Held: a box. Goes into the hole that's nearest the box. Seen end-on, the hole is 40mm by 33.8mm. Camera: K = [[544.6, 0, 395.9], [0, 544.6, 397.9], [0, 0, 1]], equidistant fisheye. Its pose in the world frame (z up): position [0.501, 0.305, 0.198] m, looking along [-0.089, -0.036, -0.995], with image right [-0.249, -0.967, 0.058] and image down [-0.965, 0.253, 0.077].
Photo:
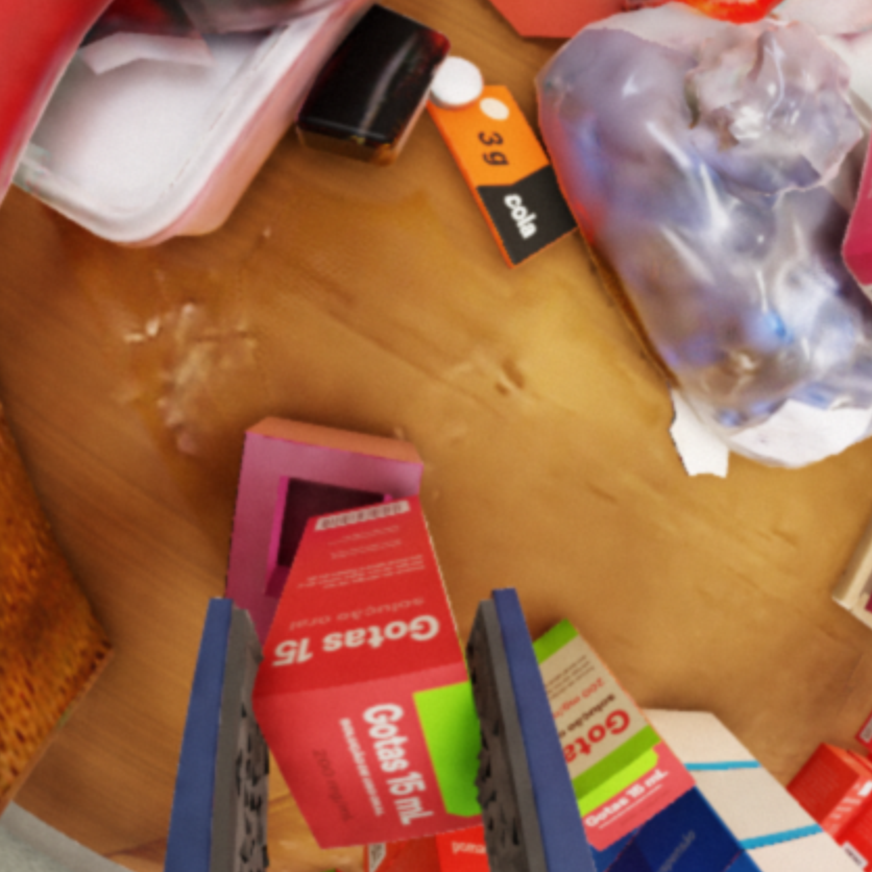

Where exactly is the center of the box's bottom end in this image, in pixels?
(377, 565)
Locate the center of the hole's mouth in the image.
(325, 548)
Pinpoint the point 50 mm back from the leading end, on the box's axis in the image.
(380, 654)
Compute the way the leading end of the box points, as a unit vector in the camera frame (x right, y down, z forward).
[-0.04, -0.10, 0.99]
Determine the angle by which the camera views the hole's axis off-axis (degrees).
21°
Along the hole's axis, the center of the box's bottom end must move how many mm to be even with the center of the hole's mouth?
1.5 mm
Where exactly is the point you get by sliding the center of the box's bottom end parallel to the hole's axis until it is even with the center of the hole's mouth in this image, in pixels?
(377, 563)
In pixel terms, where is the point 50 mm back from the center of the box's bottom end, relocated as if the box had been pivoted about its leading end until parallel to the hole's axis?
(383, 649)
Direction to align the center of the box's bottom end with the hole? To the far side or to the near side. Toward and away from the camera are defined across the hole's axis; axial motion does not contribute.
Near side
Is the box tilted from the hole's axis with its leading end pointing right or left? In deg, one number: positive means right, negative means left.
1
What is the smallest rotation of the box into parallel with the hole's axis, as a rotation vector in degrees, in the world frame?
[1, 1, 0]
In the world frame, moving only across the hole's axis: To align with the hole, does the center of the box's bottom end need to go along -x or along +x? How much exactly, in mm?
+x, 9.0 mm
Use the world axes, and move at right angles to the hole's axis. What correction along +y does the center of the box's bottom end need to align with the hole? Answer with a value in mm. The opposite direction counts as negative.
13.9
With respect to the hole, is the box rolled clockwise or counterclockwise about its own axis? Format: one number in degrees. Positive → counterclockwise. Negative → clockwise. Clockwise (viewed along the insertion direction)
23
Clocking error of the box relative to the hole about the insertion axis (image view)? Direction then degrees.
CCW 23 deg
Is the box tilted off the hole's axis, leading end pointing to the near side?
Yes
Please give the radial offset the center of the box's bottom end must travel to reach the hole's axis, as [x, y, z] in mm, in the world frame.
[9.0, 13.9, 0.0]
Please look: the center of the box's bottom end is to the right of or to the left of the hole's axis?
Right
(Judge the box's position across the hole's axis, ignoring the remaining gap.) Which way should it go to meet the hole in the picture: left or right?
Left
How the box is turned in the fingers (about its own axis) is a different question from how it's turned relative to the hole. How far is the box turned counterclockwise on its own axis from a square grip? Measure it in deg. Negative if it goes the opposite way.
11
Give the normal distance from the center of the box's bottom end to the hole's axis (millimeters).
16.6 mm
